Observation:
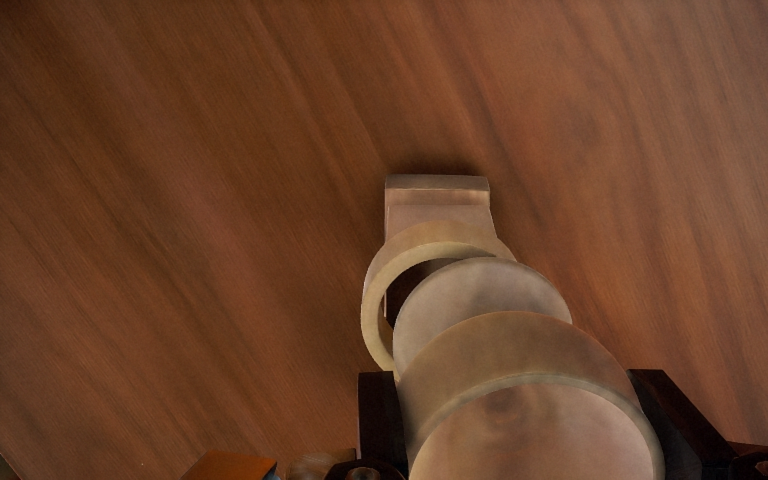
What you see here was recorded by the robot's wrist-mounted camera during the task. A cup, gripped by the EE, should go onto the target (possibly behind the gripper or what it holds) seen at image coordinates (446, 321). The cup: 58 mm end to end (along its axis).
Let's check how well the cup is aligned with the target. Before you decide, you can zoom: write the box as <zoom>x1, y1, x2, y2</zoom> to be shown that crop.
<zoom>330, 100, 710, 480</zoom>
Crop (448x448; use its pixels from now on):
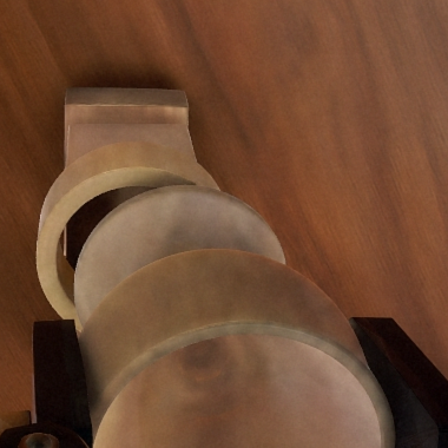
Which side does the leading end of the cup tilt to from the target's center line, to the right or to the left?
Left
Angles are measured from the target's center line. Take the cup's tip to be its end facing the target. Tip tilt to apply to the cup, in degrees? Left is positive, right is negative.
-4°
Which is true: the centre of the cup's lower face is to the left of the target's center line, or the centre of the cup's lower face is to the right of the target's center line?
Right
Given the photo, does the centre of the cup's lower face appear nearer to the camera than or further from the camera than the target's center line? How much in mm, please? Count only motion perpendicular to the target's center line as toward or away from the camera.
3 mm further
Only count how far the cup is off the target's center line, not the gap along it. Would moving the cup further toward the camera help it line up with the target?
Yes
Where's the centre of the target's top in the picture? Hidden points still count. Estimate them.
(136, 261)
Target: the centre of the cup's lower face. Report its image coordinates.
(178, 279)
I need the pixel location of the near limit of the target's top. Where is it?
(124, 167)
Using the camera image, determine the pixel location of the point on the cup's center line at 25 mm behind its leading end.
(199, 345)
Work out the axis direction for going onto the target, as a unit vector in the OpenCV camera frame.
[0.03, -0.37, 0.93]
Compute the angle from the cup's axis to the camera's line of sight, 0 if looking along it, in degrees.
29
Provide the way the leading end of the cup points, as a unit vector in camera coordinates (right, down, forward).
[-0.04, -0.35, 0.93]
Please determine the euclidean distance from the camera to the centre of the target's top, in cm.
20.2 cm
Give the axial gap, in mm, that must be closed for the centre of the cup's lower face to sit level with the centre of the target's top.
3 mm
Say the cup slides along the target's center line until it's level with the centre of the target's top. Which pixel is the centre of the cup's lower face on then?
(176, 271)
